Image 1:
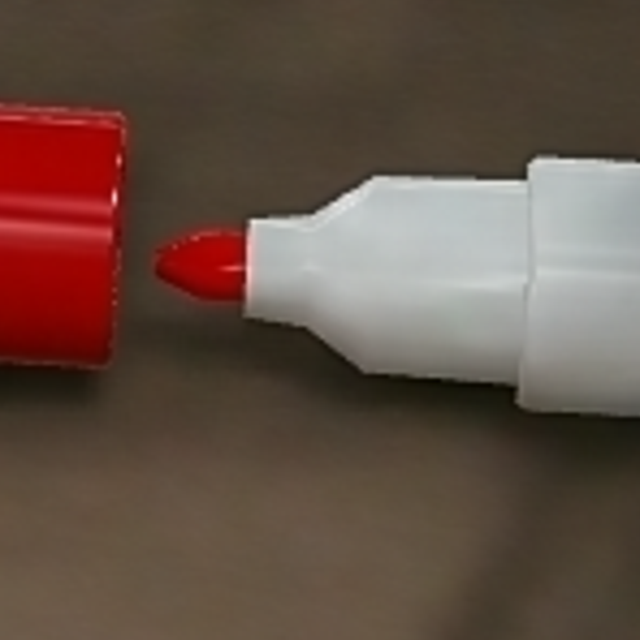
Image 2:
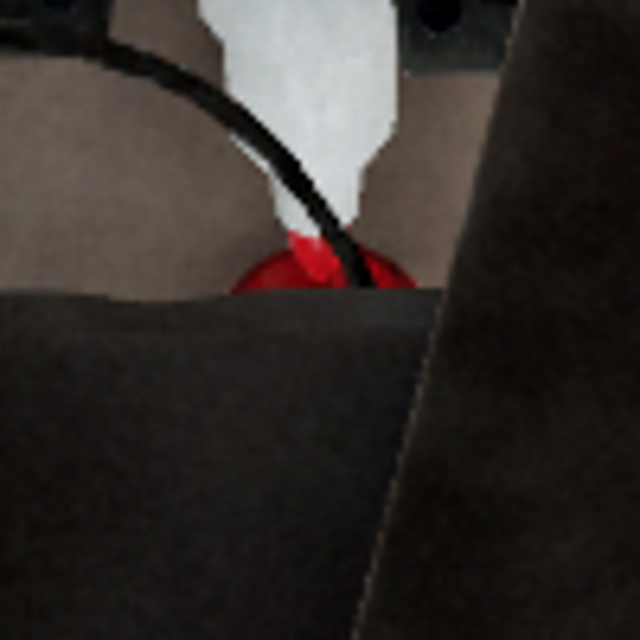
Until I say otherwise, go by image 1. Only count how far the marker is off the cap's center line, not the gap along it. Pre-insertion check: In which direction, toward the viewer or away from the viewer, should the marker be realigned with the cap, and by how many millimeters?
Toward the viewer, 1.0 mm
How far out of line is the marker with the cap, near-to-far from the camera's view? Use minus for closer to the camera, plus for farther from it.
+1.0 mm
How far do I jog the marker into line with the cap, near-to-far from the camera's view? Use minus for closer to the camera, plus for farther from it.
-1.0 mm
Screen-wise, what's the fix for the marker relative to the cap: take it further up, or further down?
Take it further up on the screen.
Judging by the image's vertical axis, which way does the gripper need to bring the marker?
Up
